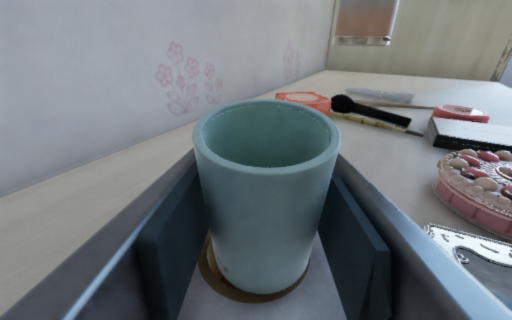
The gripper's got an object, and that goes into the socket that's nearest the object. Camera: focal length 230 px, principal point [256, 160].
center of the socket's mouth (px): [253, 247]
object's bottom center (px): [261, 246]
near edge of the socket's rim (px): [252, 292]
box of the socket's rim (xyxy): [207, 215, 300, 292]
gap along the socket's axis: 2.6 mm
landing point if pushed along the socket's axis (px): [261, 252]
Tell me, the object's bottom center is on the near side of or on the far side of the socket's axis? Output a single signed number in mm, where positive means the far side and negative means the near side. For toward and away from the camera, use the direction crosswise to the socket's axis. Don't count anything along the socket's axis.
-2.0
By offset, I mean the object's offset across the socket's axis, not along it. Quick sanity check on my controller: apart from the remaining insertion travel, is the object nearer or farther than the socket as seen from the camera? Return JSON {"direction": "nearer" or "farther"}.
{"direction": "nearer"}
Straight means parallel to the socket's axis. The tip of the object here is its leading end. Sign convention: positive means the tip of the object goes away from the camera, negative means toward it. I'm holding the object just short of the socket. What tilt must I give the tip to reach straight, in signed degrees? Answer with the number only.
-9
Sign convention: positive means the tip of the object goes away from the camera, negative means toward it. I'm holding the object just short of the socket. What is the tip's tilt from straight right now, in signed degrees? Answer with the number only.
9
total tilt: 9°
